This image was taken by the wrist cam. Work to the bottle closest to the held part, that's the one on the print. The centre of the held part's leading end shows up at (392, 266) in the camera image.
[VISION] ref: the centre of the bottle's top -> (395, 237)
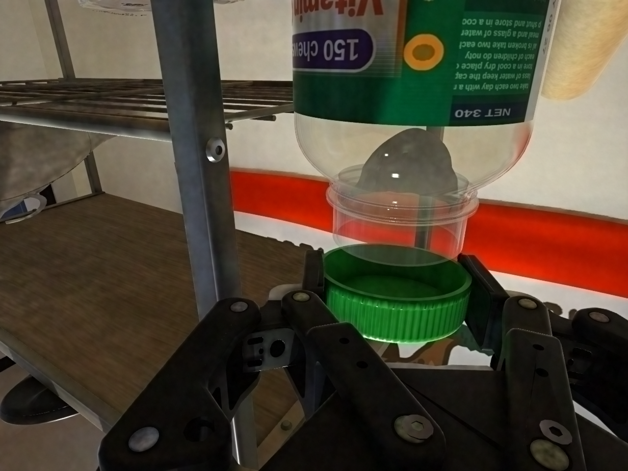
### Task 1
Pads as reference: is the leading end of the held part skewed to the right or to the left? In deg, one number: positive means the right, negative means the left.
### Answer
0
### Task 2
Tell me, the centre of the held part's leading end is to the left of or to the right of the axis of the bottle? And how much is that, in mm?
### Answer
0 mm
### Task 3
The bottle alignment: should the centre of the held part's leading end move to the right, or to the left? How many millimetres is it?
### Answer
0 mm
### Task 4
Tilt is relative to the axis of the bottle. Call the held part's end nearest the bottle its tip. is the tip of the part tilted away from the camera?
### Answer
yes
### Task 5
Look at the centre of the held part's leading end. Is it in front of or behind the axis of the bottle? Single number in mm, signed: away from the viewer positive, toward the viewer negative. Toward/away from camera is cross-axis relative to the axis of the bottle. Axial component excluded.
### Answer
-6
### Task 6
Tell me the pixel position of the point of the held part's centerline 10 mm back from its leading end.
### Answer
(390, 290)
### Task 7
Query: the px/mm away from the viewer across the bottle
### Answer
1.0
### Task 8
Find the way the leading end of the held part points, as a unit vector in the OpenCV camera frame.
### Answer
[0.03, -0.95, -0.30]
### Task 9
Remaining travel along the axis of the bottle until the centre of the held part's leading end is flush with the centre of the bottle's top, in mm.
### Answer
10 mm
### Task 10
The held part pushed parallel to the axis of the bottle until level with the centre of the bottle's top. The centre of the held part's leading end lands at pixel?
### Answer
(394, 243)
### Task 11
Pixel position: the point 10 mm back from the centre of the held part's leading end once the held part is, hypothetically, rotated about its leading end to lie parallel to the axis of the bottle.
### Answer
(390, 288)
